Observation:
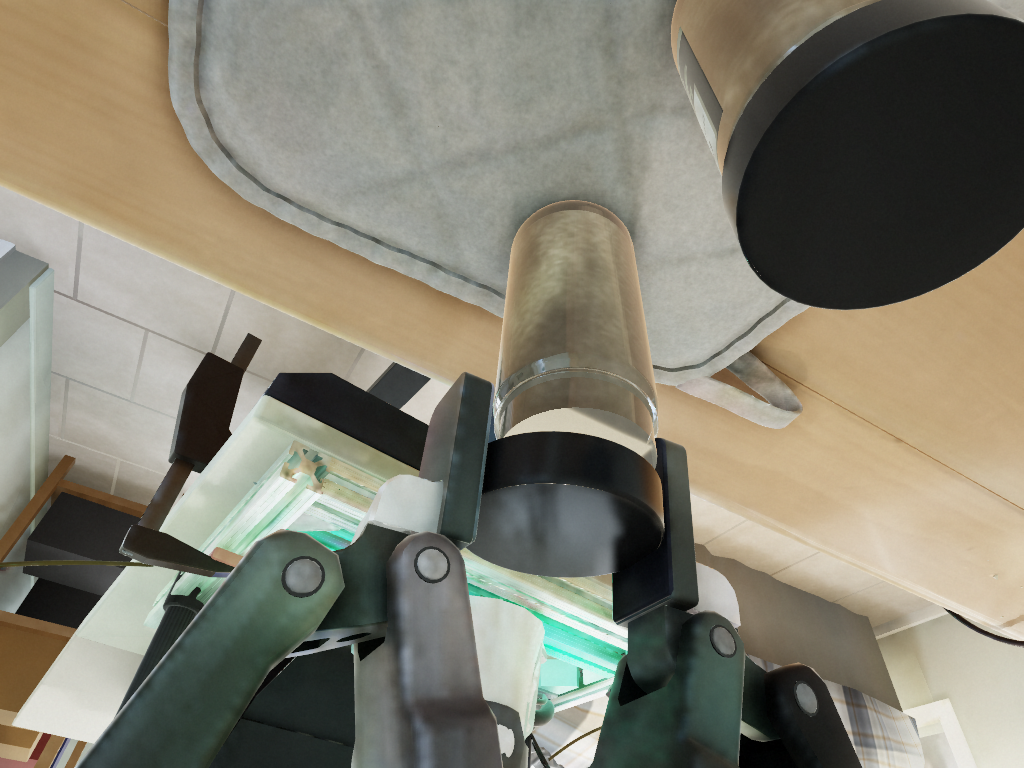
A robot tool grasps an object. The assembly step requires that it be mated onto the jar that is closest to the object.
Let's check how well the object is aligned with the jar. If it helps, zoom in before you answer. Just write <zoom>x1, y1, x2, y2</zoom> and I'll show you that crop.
<zoom>310, 290, 710, 690</zoom>
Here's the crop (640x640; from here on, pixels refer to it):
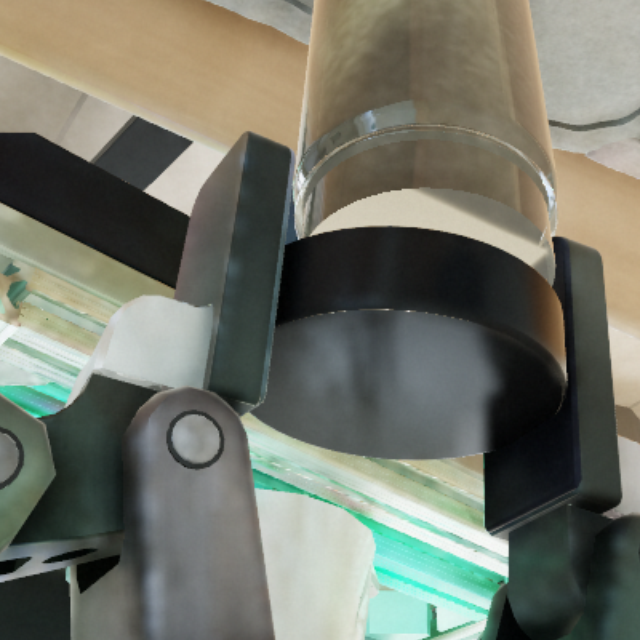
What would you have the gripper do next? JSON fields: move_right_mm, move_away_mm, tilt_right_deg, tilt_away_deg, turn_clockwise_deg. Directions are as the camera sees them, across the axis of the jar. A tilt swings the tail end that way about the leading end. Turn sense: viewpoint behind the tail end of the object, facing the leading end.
{"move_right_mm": 4.0, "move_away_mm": 0.8, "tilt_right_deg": 2, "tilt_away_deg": -6, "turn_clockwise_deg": 0}
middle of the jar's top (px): (425, 276)
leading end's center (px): (396, 318)
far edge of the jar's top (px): (424, 349)
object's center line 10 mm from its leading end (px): (393, 387)
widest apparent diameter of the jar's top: 254 px
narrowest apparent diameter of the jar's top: 159 px
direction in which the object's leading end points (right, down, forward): [0.08, -0.77, 0.64]
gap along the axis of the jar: 7.9 mm
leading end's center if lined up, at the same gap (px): (426, 322)
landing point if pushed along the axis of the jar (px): (396, 272)
